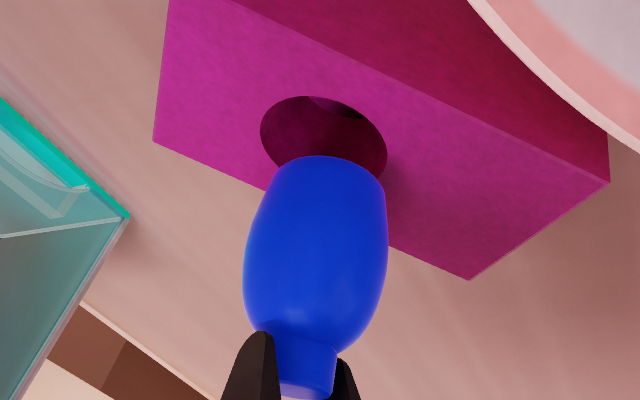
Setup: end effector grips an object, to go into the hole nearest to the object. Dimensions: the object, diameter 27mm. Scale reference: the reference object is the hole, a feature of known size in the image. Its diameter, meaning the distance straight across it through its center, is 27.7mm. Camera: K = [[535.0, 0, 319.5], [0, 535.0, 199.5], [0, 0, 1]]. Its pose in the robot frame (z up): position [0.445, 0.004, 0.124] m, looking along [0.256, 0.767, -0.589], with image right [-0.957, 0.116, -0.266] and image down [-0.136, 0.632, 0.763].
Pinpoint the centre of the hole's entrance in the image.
x=322, y=147
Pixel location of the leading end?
x=328, y=186
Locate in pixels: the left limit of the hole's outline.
x=260, y=125
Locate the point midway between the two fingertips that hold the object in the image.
x=298, y=343
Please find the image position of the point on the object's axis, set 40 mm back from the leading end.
x=293, y=385
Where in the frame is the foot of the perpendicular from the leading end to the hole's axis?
x=312, y=174
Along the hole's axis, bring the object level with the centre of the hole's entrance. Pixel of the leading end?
x=338, y=159
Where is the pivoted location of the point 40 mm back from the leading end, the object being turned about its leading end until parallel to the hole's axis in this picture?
x=265, y=372
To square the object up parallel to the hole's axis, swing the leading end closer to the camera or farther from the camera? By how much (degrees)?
Farther, 4°
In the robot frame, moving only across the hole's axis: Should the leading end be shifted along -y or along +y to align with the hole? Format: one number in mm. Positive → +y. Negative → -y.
-3
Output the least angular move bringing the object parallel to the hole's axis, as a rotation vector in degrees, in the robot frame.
[7, 6, 0]
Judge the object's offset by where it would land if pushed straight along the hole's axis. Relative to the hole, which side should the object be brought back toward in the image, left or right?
Left
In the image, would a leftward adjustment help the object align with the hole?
Yes
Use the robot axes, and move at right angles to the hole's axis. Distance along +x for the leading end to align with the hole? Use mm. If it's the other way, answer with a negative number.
3
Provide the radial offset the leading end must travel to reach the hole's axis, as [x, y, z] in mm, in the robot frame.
[3.1, -3.2, 0.0]
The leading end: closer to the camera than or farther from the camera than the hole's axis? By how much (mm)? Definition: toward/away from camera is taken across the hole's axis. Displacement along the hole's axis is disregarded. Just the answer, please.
Farther, 2 mm
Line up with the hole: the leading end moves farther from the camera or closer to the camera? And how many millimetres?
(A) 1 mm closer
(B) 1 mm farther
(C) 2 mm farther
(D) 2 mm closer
D
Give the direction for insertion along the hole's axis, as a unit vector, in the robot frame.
[0.00, 0.00, -1.00]
